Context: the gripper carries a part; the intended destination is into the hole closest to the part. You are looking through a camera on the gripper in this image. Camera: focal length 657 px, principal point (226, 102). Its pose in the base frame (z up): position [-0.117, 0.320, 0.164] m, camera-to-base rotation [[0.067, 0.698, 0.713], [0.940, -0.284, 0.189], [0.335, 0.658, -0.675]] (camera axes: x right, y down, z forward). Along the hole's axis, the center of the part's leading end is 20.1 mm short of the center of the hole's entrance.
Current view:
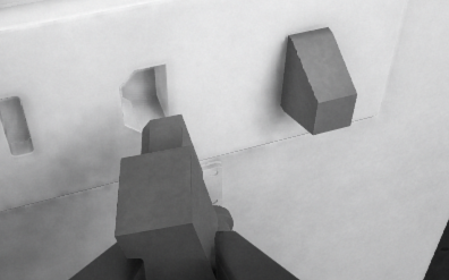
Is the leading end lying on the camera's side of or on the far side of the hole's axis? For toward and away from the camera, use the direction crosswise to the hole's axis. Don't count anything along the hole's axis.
Camera's side
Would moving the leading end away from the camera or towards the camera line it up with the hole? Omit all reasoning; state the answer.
Away
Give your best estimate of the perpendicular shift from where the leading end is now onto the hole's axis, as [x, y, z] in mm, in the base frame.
[6.2, -0.7, 0.0]
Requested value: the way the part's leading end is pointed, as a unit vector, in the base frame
[0.03, 0.28, -0.96]
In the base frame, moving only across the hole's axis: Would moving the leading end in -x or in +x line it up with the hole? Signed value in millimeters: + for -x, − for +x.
-6.2
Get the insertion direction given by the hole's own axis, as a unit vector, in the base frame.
[0.00, 0.00, -1.00]
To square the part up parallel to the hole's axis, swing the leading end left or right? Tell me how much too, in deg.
16 deg left
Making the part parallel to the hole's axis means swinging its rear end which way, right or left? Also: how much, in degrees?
16 deg right
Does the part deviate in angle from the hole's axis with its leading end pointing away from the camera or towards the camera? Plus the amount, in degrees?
4 deg away
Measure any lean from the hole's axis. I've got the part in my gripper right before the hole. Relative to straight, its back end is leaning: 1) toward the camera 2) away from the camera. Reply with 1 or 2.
1
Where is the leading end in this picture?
(172, 147)
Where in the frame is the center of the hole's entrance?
(146, 102)
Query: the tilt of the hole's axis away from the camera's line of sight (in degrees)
45
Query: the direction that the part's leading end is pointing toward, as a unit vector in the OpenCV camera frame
[-0.06, -0.69, 0.72]
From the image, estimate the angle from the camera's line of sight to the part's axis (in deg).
47
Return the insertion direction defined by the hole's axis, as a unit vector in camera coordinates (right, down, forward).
[-0.33, -0.66, 0.67]
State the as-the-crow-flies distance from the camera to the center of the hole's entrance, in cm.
14.4 cm
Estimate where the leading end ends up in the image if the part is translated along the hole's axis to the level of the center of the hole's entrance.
(145, 80)
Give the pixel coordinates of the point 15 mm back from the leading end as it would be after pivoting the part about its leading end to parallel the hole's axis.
(196, 208)
